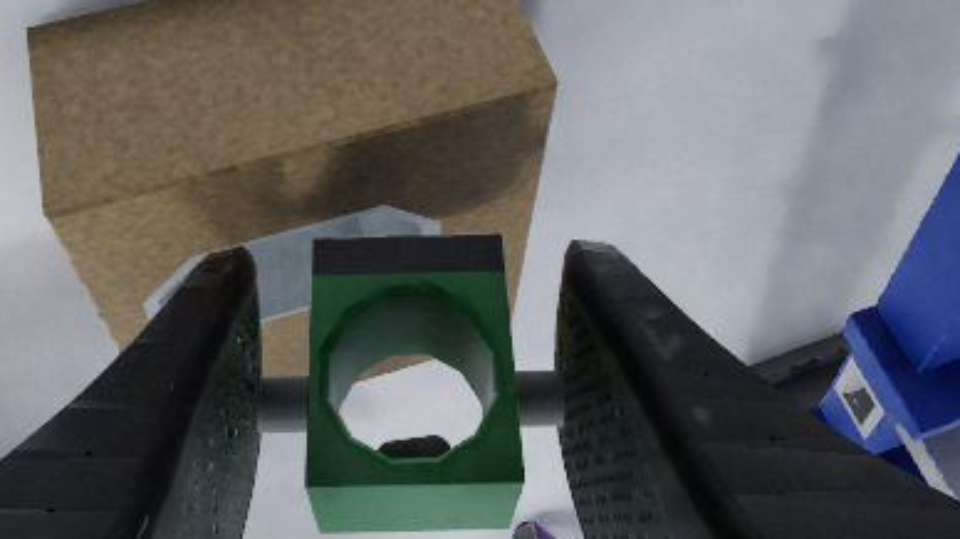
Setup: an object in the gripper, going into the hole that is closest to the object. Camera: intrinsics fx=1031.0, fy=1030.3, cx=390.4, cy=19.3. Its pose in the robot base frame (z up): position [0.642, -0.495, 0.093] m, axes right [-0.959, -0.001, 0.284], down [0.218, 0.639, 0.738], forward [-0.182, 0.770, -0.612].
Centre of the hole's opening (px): [297, 273]
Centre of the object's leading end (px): [407, 270]
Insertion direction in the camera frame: [-0.28, -0.74, 0.61]
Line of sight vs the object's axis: 65°
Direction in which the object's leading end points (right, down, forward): [-0.02, -0.78, 0.62]
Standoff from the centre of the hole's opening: 10.0 mm
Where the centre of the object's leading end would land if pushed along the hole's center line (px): [384, 201]

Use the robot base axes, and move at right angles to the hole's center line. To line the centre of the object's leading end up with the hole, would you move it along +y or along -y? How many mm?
13.2 mm +y

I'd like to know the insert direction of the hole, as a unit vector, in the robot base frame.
[0.00, 0.00, -1.00]

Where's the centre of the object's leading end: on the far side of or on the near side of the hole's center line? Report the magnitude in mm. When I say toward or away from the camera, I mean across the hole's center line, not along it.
12.0 mm to the near side

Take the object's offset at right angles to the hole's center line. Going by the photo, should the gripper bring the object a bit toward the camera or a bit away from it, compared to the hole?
A bit away from the camera, 12.0 mm.

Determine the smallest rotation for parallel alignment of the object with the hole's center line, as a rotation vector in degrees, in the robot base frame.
[1, -15, 0]

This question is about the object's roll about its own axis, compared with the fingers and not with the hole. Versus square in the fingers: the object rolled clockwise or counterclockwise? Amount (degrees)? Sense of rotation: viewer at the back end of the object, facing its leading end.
1° counterclockwise

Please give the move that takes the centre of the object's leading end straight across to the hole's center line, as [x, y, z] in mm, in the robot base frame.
[12.4, 13.2, 0.0]

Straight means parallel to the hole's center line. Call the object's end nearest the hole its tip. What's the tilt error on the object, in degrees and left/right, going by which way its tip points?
16° right

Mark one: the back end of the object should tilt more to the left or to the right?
right
